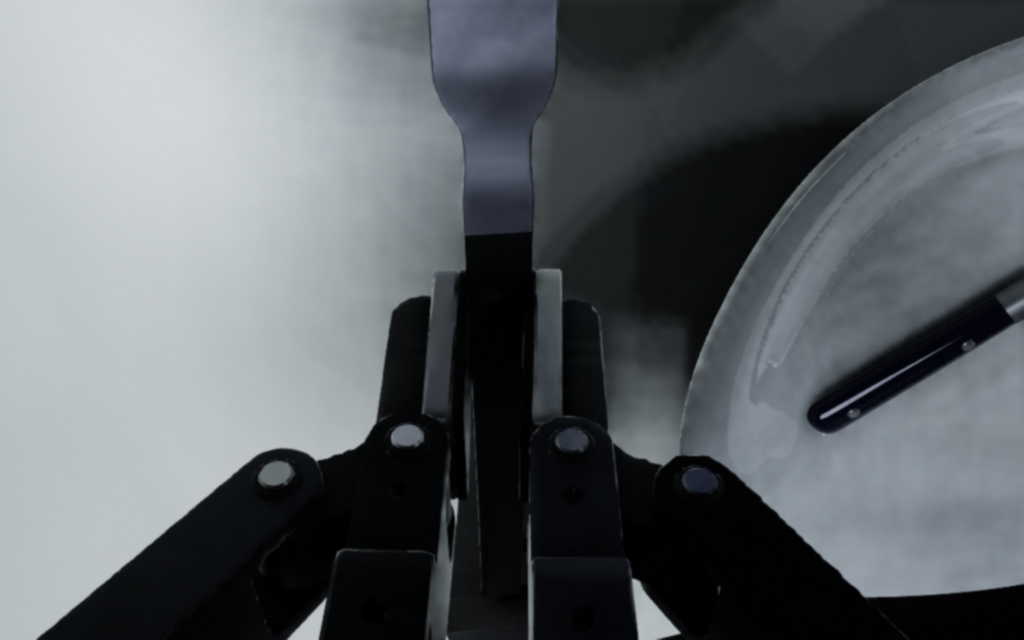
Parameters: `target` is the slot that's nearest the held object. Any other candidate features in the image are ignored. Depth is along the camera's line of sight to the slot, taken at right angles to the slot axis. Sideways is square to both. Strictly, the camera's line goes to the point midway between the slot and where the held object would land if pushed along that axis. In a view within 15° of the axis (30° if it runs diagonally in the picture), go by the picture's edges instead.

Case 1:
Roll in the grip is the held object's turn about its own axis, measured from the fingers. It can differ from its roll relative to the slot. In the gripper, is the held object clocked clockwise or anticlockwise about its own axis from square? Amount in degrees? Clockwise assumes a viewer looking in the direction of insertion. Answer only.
Anticlockwise, 6°
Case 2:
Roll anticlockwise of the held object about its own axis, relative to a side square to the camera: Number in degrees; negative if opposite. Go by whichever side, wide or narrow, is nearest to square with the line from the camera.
5
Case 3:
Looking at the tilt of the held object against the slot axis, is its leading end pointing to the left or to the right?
Left
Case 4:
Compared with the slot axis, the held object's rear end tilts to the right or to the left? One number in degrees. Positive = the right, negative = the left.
14
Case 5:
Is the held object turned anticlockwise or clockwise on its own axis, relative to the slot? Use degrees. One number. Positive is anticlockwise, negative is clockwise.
8
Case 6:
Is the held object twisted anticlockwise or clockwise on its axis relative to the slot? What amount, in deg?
Anticlockwise, 8°
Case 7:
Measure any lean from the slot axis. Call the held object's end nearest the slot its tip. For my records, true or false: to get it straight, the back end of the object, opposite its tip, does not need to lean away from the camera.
False
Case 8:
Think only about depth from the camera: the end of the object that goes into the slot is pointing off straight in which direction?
Away from the camera
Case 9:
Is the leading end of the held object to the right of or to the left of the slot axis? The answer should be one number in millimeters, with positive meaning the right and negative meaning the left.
-3.6
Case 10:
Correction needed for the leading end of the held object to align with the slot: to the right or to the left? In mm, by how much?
Right, 3.6 mm
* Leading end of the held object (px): [501, 593]
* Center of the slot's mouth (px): [516, 593]
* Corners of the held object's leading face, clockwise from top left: [481, 590], [519, 587], [520, 597], [482, 600]
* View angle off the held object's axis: 32°
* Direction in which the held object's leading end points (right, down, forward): [0.00, 0.75, 0.67]
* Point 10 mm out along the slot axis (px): [506, 571]
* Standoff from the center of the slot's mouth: 1.6 mm
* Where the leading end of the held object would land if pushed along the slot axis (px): [502, 597]
